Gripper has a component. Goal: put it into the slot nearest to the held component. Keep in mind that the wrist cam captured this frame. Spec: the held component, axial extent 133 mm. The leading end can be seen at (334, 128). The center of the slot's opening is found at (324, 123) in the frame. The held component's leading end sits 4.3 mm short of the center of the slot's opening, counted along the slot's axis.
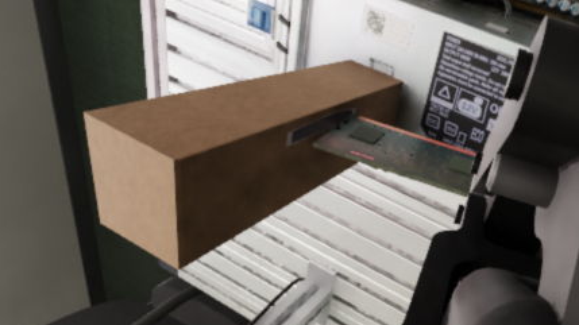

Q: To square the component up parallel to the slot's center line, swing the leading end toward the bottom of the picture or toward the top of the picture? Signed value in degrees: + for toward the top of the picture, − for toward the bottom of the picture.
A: +6
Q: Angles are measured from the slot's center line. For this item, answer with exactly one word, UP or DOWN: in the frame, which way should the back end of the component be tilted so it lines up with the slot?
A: DOWN
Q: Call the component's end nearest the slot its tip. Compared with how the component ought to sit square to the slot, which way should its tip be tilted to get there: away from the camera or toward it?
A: Away from the camera
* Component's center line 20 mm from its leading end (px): (387, 145)
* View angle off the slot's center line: 59°
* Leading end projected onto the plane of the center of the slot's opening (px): (324, 124)
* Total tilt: 11°
